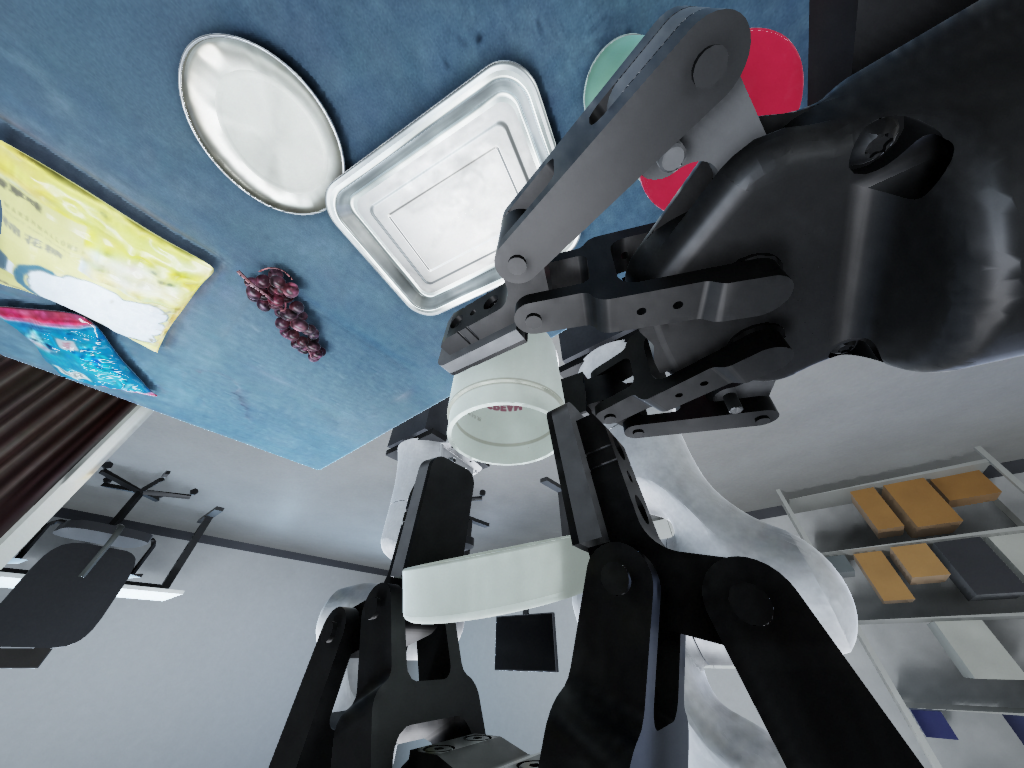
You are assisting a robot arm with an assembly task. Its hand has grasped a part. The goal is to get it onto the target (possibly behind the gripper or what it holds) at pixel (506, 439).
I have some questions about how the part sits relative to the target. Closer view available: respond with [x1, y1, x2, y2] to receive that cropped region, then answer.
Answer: [340, 330, 680, 670]
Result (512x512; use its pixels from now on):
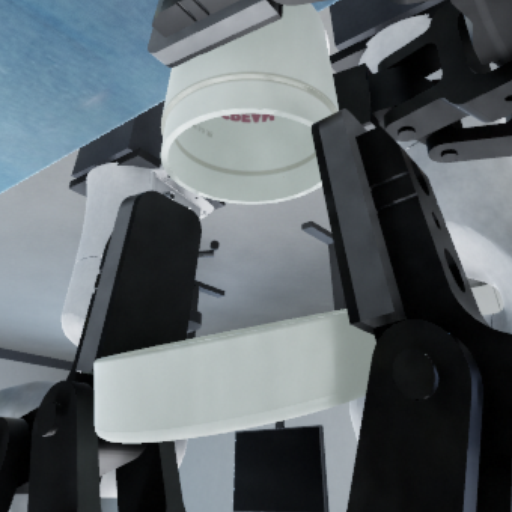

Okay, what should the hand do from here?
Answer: Tilt the part's back end 10.4° left and 14.2° to the near side, pivoting on its leading end. Move the part 8.1 mm to the far side. Then guide it straight on.

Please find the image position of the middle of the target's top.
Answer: x=250, y=164

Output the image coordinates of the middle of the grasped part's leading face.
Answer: x=247, y=329

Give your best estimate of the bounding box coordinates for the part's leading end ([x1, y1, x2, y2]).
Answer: [94, 301, 392, 359]

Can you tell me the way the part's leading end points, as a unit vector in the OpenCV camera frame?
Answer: [-0.17, -0.88, 0.45]

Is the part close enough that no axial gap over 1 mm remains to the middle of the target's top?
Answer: No

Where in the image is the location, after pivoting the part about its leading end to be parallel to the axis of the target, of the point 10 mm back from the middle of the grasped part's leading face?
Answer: x=246, y=394

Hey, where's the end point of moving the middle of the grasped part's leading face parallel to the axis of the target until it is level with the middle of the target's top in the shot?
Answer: x=251, y=146
